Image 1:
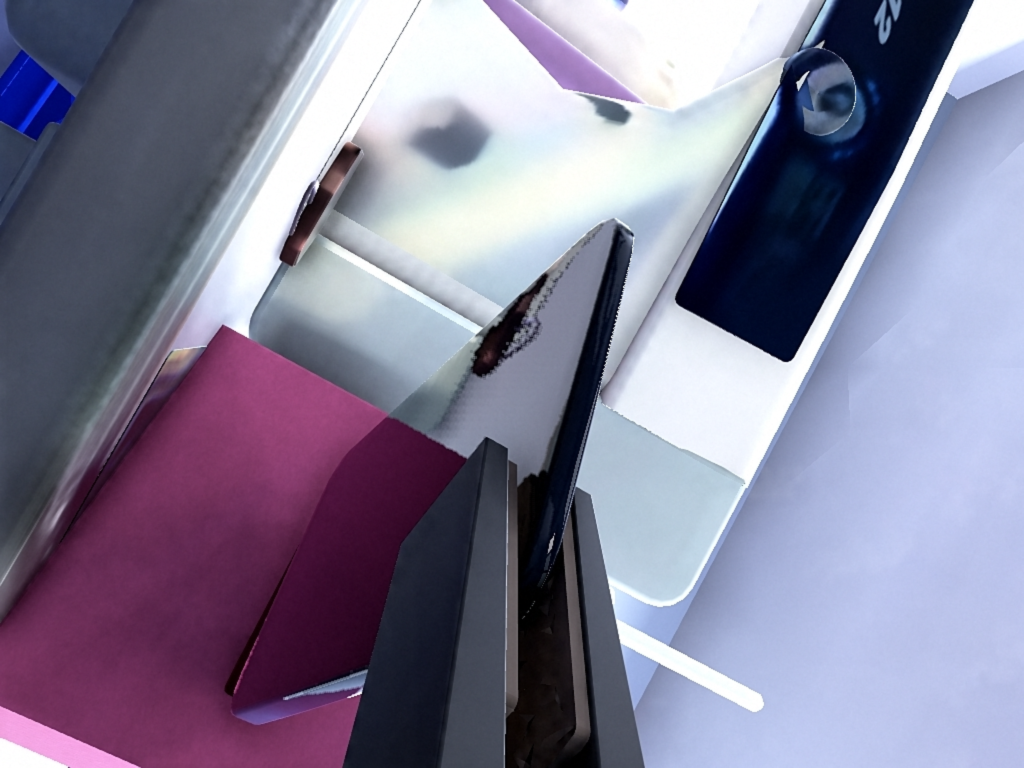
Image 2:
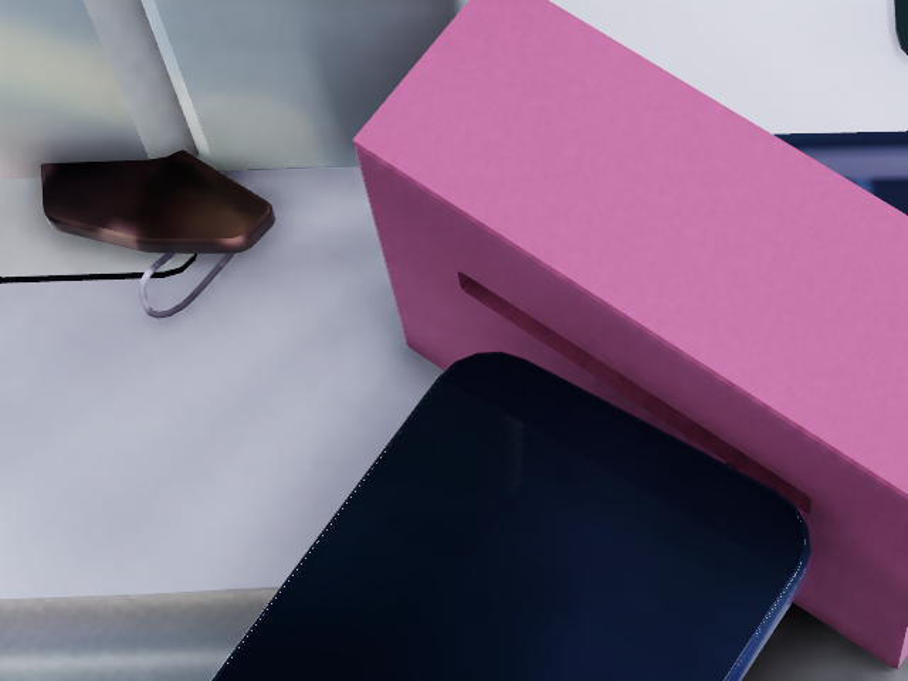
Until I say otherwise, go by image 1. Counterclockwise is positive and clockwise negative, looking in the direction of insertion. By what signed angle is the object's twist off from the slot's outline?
+3.8°
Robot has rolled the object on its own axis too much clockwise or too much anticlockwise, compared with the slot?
anticlockwise
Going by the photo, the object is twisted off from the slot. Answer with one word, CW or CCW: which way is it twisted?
CCW
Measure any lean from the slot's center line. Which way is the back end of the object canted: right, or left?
It's canted right.
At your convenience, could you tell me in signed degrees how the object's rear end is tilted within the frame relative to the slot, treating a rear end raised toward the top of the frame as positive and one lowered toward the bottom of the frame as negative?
-5.6°
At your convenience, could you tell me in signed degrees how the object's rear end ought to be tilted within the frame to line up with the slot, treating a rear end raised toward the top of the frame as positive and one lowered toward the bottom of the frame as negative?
+5.6°
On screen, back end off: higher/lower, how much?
Lower, 5.6°
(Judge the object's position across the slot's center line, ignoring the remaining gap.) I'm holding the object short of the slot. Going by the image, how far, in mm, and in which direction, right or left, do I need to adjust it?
3.3 mm, right
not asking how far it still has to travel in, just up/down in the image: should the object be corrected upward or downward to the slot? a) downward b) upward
b
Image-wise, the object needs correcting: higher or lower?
Higher
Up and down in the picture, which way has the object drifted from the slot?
Down
